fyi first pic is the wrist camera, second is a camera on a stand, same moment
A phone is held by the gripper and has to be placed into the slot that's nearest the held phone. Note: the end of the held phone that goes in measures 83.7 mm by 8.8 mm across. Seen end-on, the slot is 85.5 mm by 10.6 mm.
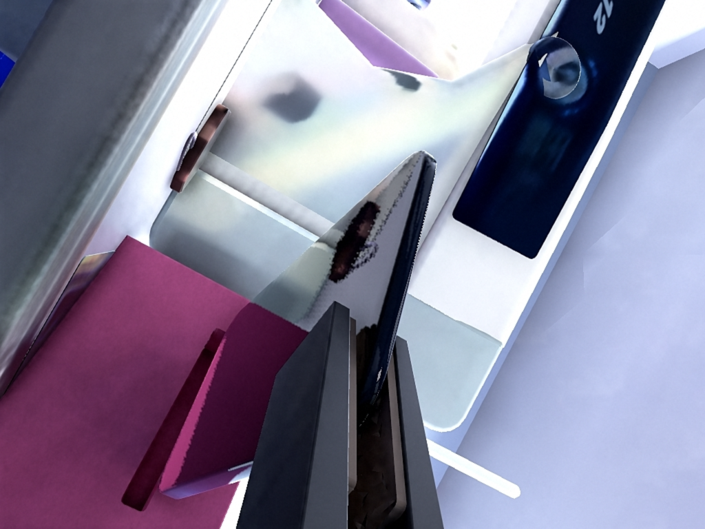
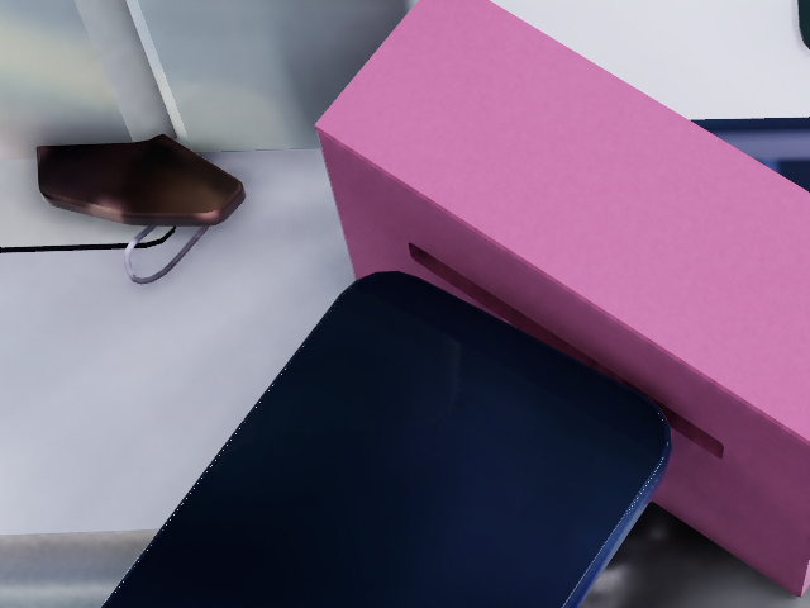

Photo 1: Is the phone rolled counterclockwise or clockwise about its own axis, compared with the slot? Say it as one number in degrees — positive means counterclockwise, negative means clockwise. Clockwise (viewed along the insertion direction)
+4
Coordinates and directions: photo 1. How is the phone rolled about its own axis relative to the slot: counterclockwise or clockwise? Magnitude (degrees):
4 degrees counterclockwise
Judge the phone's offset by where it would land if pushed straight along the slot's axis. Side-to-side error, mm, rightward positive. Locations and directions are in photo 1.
7.2 mm
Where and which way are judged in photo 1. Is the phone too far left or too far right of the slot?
right
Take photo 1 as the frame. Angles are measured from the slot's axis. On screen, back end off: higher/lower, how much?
Lower, 6°
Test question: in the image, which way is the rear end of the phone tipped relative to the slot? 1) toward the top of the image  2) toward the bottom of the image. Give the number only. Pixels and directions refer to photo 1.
2
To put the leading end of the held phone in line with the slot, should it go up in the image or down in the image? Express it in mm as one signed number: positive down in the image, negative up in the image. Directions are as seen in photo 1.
+3.3
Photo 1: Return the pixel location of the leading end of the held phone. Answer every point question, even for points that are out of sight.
[203, 401]
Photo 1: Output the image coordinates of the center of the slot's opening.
[183, 410]
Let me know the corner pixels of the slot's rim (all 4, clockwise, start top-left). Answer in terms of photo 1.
[215, 326], [235, 337], [144, 513], [119, 501]
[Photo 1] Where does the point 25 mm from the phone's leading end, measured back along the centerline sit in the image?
[222, 388]
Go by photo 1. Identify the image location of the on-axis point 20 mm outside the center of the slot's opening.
[193, 394]
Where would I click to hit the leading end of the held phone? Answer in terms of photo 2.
[529, 340]
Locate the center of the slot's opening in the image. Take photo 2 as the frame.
[562, 348]
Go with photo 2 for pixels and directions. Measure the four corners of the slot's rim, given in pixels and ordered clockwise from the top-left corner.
[407, 238], [724, 444], [722, 460], [411, 258]
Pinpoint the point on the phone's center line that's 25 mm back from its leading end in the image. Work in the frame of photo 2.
[468, 426]
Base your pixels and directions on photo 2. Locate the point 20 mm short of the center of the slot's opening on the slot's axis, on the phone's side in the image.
[509, 417]
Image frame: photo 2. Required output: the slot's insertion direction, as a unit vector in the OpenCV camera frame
[0.60, -0.75, 0.27]
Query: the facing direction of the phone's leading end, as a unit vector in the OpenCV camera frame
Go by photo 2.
[0.55, -0.74, 0.39]
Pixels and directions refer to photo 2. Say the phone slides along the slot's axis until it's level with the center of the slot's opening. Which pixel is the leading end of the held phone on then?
[541, 325]
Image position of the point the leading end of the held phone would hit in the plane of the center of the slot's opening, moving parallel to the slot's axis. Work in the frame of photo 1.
[201, 405]
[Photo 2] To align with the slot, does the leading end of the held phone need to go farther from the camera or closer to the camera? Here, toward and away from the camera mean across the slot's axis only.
Farther
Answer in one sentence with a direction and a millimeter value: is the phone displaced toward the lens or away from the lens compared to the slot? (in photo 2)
It is displaced 4.2 mm toward the lens.
